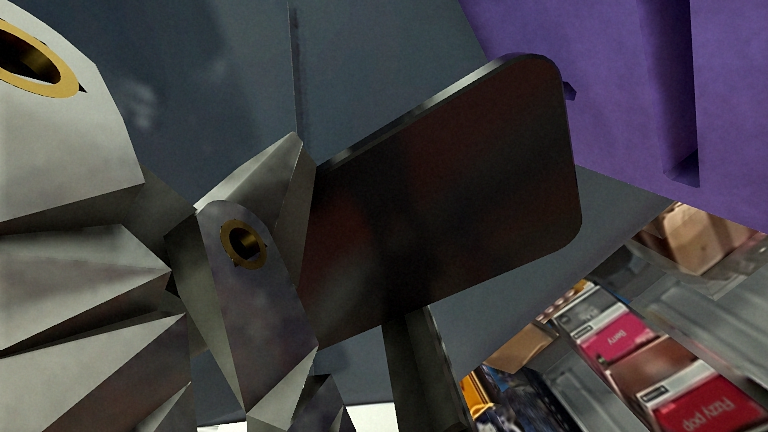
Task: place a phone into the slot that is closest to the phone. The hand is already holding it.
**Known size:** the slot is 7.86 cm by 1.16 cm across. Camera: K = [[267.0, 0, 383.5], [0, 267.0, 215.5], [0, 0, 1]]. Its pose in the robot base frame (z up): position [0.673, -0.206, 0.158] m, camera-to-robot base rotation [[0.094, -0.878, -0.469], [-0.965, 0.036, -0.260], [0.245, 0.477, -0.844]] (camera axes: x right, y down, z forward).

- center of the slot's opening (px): (672, 101)
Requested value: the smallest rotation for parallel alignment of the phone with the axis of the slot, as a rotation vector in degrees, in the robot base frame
[7, 8, 11]
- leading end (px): (566, 156)
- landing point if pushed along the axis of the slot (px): (653, 84)
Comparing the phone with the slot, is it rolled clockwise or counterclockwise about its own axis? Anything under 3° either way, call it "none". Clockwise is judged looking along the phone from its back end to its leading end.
none
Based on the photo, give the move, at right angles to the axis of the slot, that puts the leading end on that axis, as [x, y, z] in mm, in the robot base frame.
[-4.1, -4.3, 4.6]
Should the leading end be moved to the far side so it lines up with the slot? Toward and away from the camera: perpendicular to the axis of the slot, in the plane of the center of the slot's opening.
yes
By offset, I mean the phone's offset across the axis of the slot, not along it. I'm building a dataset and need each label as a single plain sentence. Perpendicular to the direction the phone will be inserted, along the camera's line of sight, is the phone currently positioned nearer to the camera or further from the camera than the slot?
It is positioned nearer to the camera.
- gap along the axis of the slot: 31.9 mm
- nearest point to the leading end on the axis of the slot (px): (583, 172)
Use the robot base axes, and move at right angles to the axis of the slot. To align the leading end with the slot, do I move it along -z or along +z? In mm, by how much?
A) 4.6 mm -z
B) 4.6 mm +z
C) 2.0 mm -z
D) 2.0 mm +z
B
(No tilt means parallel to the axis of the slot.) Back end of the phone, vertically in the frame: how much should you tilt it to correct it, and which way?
15°, down
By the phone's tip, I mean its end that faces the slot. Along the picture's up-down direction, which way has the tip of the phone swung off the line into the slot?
Downward
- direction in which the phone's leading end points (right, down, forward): [0.87, -0.45, -0.21]
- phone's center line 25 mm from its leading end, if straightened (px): (505, 206)
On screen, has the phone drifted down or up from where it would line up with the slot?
Up
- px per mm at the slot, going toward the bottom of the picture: 3.6
